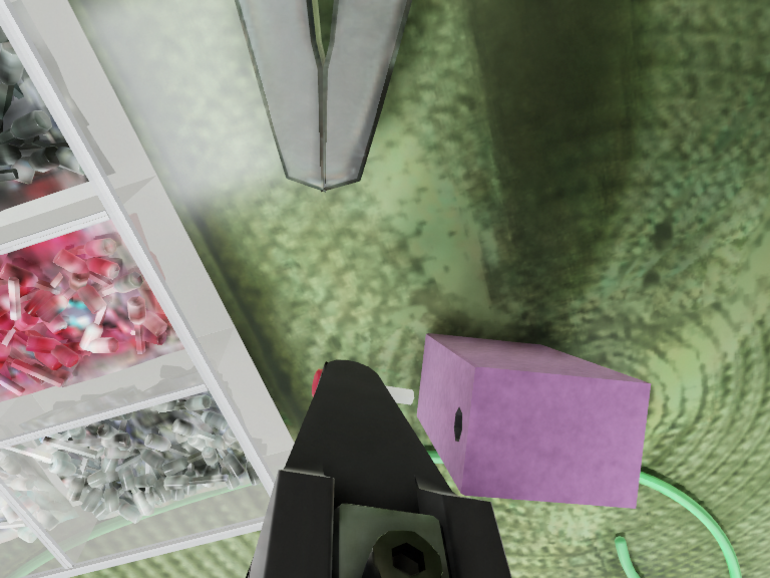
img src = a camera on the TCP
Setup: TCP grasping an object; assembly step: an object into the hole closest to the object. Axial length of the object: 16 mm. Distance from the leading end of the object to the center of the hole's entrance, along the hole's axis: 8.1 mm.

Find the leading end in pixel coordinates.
[412, 398]
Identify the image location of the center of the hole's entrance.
[458, 424]
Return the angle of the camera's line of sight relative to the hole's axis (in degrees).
76
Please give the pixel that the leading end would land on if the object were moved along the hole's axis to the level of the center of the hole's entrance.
[463, 402]
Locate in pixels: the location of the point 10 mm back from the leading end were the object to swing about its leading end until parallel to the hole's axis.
[347, 392]
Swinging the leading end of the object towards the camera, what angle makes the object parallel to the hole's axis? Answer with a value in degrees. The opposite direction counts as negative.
12
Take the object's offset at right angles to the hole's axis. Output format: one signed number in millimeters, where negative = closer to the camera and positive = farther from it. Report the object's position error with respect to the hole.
-2.3
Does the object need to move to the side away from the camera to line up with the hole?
Yes
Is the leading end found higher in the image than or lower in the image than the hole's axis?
higher
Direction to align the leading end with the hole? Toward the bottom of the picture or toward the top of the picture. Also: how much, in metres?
0.0034 m down
